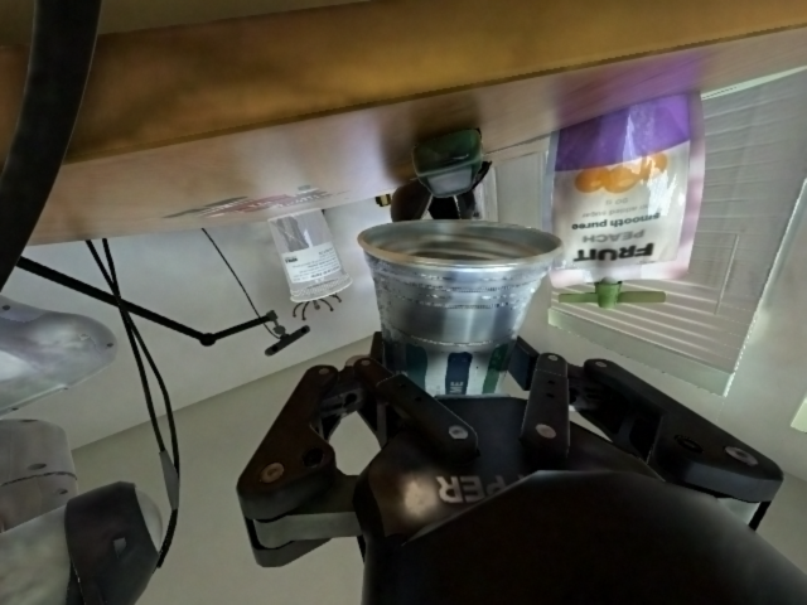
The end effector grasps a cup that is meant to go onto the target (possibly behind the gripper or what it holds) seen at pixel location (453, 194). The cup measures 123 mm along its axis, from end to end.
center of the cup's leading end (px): [454, 232]
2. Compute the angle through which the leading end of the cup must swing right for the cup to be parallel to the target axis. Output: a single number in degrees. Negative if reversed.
-13
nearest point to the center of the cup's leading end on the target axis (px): [457, 231]
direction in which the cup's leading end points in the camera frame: [0.00, -0.89, -0.45]
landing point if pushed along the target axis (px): [448, 195]
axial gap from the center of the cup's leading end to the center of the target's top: 17.3 mm
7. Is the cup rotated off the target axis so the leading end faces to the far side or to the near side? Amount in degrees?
2° to the near side
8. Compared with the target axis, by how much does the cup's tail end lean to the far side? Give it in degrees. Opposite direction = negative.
2
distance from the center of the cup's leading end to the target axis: 2.9 mm
